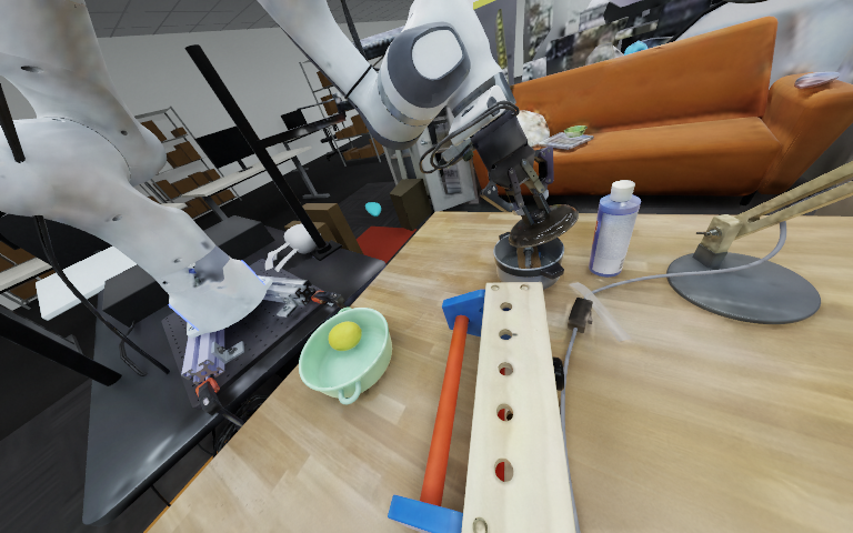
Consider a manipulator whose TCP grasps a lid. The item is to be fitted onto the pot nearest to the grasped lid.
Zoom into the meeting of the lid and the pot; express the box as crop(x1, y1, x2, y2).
crop(470, 190, 630, 350)
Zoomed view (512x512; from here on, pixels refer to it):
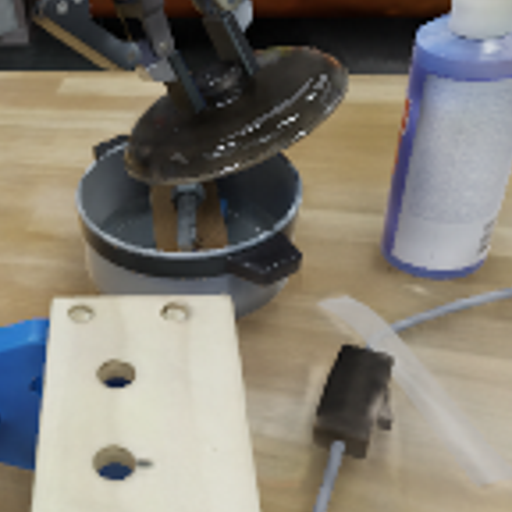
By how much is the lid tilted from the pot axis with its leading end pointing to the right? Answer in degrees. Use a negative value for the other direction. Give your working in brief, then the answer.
Leading end at [228, 120]
30 mm back along its center line: [208, 77]
If it were straight, that would be at [229, 74]
The difference has a component of 21.2 px to the left
At about 1.95 px/mm, that's 21.2 / 1.95 = 10.9 mm
Its upper end leans asin(10.9 / 30) = 21° that way, so its leading end points to the right
Answer: 21
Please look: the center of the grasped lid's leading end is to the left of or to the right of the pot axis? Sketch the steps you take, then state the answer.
Leading end at [228, 120], pot at [183, 186]
Gap along the axis ≈ 28.0 mm
Pushed straight on, it lands at [227, 160]
Its miss has a component of 43.8 px to the right
Scale that way ≈ 1.82 px/mm
Offset = 43.8 / 1.82 = 24.1 mm
Answer: right
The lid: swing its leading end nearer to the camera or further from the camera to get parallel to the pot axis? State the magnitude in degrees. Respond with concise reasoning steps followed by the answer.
If it were straight, the lid would be seen about 58° from end-on
It's seen about 64° from end-on
Its upper end leans 64 - 58 = 6° further from the camera, so its leading end points nearer to the camera
Answer: 6° further
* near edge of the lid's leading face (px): [227, 177]
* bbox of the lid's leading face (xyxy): [125, 57, 349, 186]
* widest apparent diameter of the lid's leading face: 241 px
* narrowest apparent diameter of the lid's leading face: 95 px
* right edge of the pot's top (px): [304, 183]
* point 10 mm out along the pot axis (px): [183, 172]
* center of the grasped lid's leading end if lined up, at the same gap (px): [183, 147]
